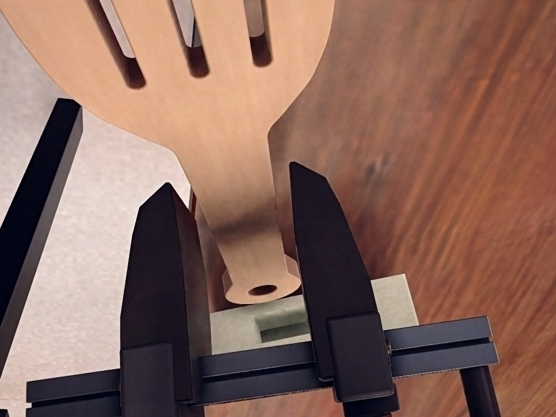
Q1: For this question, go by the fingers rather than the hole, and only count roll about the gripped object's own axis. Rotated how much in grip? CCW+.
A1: +4°
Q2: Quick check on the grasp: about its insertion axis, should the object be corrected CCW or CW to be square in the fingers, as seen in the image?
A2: CW
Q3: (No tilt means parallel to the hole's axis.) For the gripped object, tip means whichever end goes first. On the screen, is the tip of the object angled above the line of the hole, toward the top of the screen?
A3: No
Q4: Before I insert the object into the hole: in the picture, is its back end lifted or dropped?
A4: Lifted
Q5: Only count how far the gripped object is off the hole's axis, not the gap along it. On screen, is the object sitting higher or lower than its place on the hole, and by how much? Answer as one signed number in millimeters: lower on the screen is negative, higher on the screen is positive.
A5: +9.3 mm
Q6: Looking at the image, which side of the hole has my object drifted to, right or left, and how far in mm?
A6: Left, 9.5 mm
